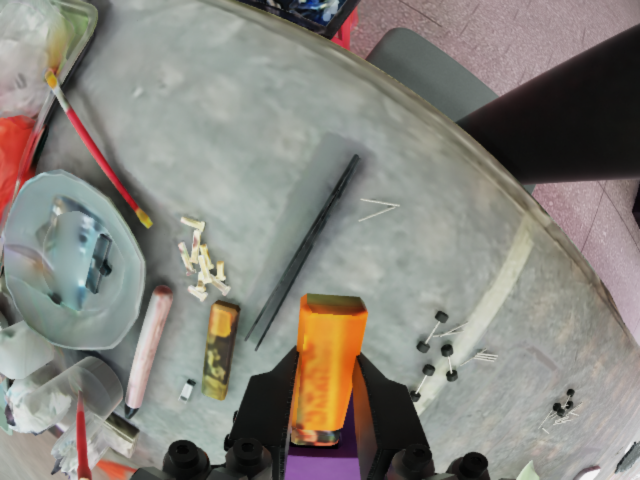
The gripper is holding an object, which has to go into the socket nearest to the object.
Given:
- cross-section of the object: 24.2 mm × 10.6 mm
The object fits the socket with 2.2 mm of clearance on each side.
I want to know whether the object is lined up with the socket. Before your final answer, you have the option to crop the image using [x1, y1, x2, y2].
[210, 260, 430, 480]
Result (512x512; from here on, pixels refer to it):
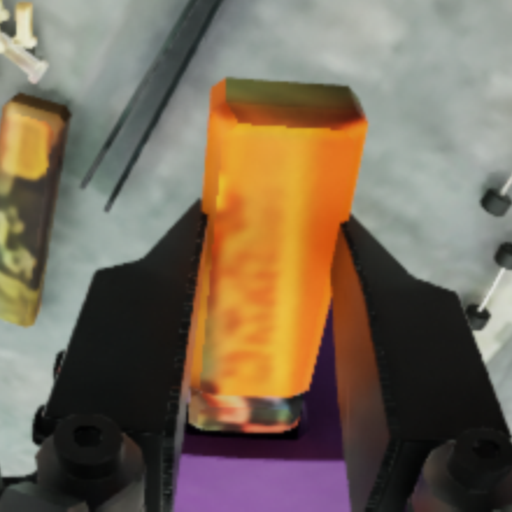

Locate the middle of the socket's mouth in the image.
(242, 415)

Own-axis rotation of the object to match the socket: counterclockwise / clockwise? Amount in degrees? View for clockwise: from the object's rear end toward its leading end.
2 deg clockwise

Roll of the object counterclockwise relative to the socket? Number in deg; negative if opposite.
2

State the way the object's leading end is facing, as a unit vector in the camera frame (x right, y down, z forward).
[-0.10, 0.96, 0.27]

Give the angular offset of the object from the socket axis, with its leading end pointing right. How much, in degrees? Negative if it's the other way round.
-1

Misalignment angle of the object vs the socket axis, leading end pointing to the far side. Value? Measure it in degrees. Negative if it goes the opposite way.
10

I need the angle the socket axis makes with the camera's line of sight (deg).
45

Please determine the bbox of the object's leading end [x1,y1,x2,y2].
[190, 399, 293, 435]

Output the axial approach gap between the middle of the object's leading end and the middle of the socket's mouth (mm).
1.6

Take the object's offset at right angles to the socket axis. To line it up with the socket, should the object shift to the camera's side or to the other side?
the other side

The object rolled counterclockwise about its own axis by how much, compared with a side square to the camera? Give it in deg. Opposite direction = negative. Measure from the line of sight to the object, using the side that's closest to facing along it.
8

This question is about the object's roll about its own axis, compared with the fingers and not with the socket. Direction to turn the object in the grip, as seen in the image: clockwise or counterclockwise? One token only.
clockwise

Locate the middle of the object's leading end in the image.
(241, 417)

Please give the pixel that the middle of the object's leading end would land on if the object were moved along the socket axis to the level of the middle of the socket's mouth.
(241, 422)

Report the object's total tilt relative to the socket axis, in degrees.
10
